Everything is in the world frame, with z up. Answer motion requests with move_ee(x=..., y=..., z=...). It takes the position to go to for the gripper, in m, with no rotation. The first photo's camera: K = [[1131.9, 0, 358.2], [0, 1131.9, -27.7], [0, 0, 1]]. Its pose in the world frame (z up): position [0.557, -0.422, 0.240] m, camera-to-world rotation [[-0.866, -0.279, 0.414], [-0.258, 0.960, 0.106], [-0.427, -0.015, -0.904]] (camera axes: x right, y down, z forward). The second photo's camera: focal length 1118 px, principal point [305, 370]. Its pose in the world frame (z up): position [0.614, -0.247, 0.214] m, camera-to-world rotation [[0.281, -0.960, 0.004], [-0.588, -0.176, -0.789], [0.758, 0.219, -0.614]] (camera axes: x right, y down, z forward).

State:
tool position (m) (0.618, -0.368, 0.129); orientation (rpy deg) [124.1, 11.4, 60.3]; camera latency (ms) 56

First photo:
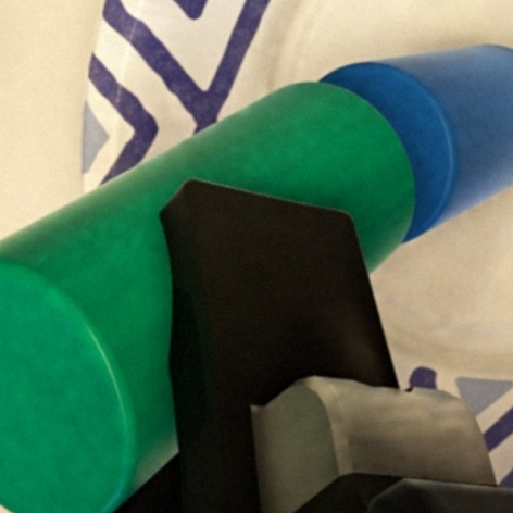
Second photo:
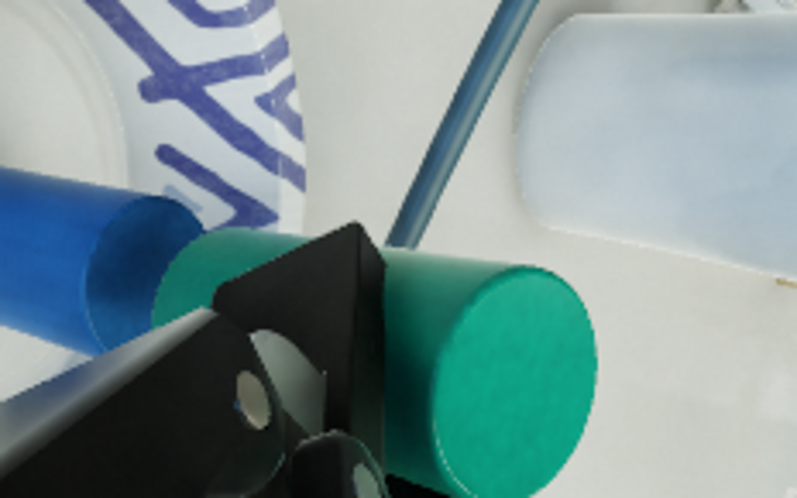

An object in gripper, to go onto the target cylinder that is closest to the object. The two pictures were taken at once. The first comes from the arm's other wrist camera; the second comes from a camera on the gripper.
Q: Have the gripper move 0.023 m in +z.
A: move_ee(x=0.618, y=-0.368, z=0.152)
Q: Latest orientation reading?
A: [124.1, 11.4, 60.3]
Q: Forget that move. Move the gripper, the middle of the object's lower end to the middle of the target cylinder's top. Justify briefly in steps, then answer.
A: Now at (0.618, -0.368, 0.129)
Move by (0.002, 0.000, -0.018)
x: 0.618 + 0.002 = 0.620
y: -0.368 + 0.000 = -0.368
z: 0.129 - 0.018 = 0.111
Answer: move_ee(x=0.620, y=-0.368, z=0.111)
